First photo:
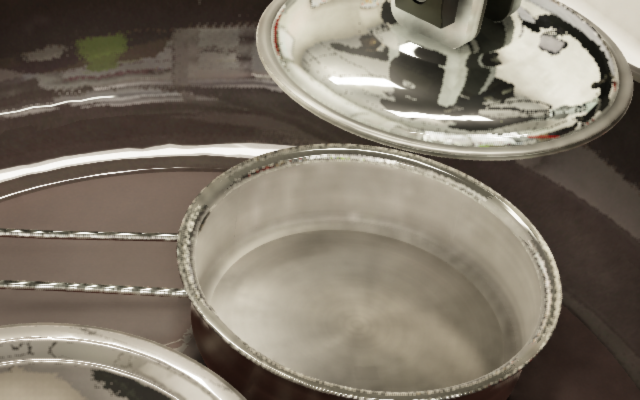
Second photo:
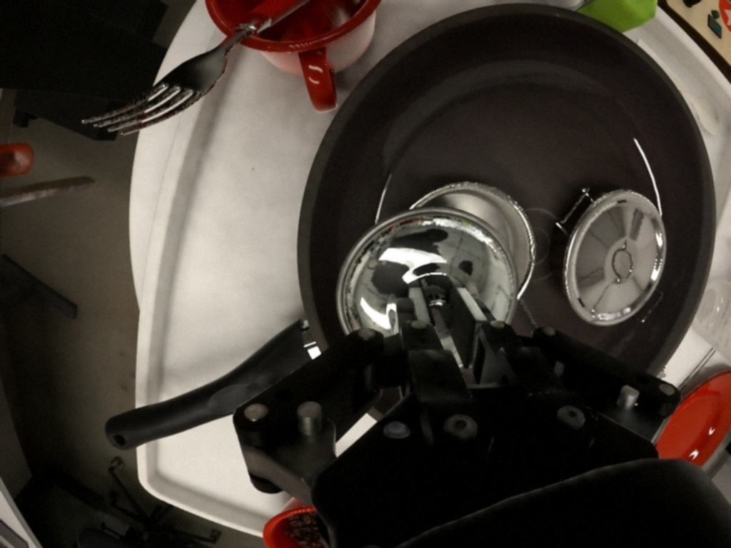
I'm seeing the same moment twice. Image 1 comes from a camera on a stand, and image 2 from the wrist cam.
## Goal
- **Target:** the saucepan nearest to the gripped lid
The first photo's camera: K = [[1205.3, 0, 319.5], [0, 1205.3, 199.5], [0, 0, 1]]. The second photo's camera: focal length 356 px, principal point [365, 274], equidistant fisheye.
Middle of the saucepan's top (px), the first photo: [371, 256]
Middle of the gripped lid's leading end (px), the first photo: [443, 57]
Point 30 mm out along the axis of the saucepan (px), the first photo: [389, 161]
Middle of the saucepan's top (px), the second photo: [465, 261]
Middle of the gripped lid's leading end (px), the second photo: [430, 298]
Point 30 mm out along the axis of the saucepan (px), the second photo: [480, 276]
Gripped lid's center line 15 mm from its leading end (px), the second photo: [435, 311]
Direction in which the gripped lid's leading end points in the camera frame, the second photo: [0.00, -0.35, 0.94]
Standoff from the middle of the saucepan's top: 43.7 mm
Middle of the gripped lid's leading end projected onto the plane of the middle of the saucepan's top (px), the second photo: [418, 271]
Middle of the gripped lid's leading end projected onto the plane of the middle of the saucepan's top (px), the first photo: [413, 193]
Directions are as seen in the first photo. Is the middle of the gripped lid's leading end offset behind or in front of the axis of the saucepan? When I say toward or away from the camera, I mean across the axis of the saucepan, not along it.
Behind
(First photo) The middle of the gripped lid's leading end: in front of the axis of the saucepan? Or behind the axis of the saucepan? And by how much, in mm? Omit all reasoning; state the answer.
Behind, 30.0 mm
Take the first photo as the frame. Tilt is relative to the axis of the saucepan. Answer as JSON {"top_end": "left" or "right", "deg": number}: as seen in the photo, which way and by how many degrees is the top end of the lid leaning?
{"top_end": "left", "deg": 1.8}
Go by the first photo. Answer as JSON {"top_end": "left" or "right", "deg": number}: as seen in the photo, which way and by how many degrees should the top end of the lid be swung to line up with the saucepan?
{"top_end": "right", "deg": 1.8}
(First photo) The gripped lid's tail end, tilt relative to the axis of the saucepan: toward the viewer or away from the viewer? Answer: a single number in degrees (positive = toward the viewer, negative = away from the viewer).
-1.1
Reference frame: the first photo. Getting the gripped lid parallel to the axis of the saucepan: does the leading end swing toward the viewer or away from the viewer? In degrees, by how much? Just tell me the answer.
Away, 1.1°
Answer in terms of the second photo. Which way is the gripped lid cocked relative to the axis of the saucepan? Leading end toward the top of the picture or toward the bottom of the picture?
Up
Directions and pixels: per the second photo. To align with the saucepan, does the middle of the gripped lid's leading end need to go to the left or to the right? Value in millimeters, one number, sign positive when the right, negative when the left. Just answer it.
30.2
